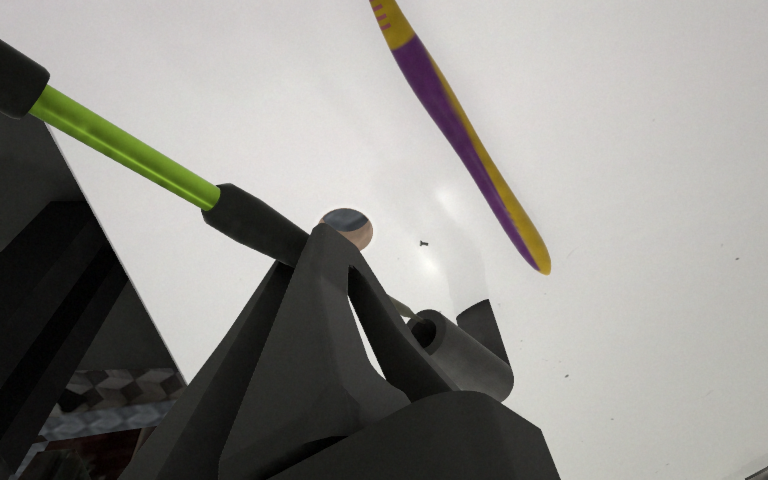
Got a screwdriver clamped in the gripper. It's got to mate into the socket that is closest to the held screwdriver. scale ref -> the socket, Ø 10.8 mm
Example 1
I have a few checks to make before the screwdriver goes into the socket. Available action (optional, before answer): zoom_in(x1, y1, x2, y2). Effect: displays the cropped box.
zoom_in(370, 270, 470, 370)
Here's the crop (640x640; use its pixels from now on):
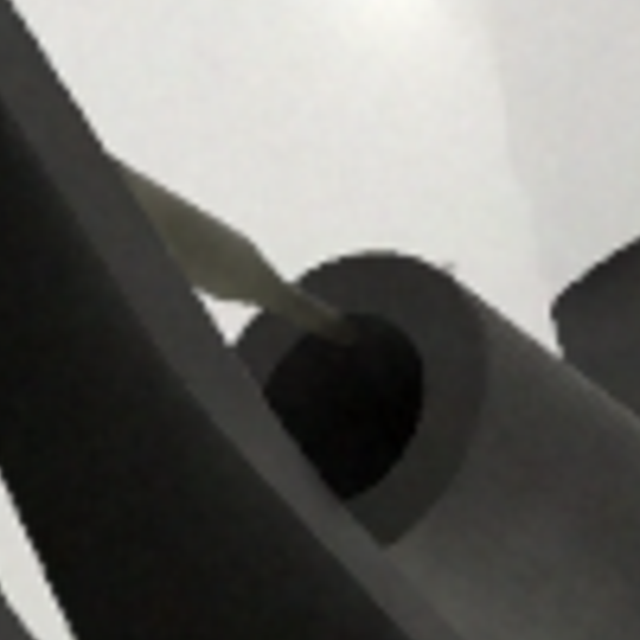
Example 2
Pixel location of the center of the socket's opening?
(338, 408)
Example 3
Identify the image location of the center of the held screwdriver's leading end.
(355, 340)
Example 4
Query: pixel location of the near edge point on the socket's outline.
(403, 455)
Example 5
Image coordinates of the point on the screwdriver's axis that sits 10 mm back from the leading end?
(249, 278)
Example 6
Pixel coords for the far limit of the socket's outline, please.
(276, 364)
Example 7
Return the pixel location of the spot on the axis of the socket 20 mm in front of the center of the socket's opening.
(109, 251)
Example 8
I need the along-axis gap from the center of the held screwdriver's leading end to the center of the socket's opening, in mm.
1.8
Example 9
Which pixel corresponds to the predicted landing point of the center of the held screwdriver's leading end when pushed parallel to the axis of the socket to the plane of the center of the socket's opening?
(373, 353)
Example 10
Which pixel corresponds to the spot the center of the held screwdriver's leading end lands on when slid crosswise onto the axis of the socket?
(319, 395)
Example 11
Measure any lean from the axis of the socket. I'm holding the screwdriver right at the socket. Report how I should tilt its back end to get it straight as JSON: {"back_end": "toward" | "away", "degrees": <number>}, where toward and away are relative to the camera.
{"back_end": "away", "degrees": 4.9}
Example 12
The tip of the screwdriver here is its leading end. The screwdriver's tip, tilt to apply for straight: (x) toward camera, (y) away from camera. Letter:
x
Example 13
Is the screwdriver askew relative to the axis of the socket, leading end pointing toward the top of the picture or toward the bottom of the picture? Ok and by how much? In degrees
3.4° up
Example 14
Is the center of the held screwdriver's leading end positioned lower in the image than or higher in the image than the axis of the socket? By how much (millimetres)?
3.4 mm higher
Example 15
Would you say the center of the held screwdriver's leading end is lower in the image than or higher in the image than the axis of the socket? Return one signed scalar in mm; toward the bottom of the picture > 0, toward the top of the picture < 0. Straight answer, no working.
-3.4
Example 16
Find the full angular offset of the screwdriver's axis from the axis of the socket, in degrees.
6.0
